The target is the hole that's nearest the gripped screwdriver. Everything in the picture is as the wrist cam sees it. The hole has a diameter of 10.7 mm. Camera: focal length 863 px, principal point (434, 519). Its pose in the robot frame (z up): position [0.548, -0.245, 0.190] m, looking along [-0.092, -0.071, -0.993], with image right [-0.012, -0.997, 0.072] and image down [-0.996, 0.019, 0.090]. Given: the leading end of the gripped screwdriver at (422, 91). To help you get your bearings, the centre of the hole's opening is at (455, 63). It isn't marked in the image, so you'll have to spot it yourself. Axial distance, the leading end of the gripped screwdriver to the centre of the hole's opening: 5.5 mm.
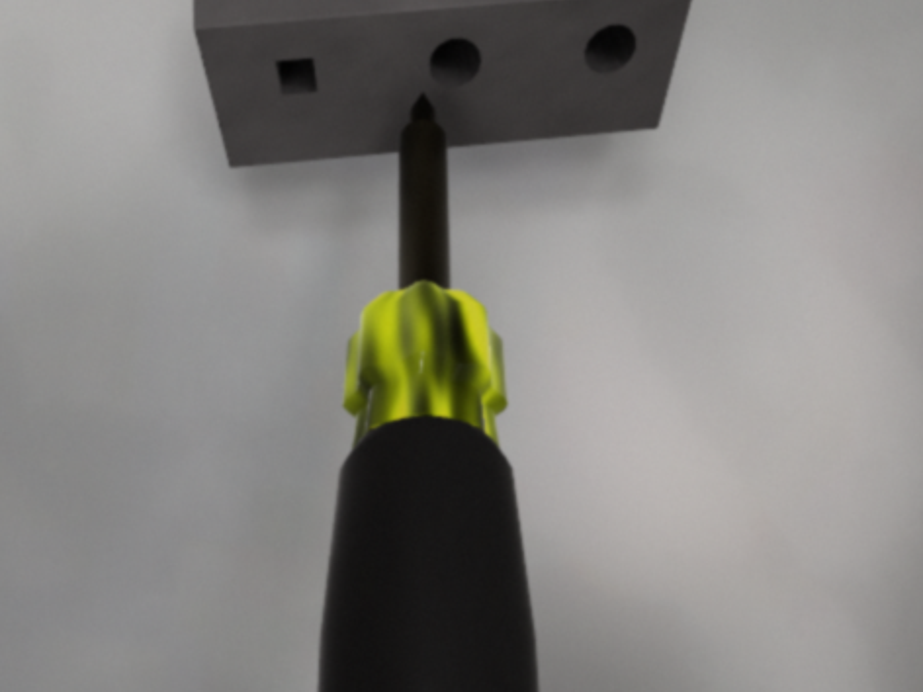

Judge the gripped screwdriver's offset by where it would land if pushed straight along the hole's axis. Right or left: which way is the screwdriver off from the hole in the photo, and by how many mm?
Left, 8 mm
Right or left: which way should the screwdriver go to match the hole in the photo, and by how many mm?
Right, 8 mm
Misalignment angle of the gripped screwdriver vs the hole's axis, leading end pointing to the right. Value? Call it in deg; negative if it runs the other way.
6
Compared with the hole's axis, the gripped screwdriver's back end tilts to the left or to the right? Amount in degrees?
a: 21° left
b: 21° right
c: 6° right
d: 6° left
d
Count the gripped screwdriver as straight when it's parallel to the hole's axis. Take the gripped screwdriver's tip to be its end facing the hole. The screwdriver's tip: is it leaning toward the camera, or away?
away
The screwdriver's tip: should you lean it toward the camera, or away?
toward
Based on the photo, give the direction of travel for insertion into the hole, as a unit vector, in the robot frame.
[0.84, 0.08, -0.54]
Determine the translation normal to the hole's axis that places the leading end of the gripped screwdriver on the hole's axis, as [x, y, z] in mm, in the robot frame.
[1.6, -7.2, 1.4]
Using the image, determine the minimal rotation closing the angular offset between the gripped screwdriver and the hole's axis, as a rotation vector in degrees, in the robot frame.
[4, -1, 6]
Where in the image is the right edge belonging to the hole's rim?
(481, 56)
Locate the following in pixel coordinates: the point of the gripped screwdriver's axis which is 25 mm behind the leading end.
(423, 176)
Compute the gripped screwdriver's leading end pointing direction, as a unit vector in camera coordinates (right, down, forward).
[-0.01, -0.87, 0.49]
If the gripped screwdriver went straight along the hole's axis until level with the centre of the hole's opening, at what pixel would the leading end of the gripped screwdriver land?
(419, 73)
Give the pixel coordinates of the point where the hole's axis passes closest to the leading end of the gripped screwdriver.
(459, 80)
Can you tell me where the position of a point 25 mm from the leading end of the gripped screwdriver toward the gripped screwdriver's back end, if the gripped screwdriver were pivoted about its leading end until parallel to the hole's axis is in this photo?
(439, 178)
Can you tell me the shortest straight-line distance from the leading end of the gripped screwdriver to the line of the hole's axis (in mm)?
8
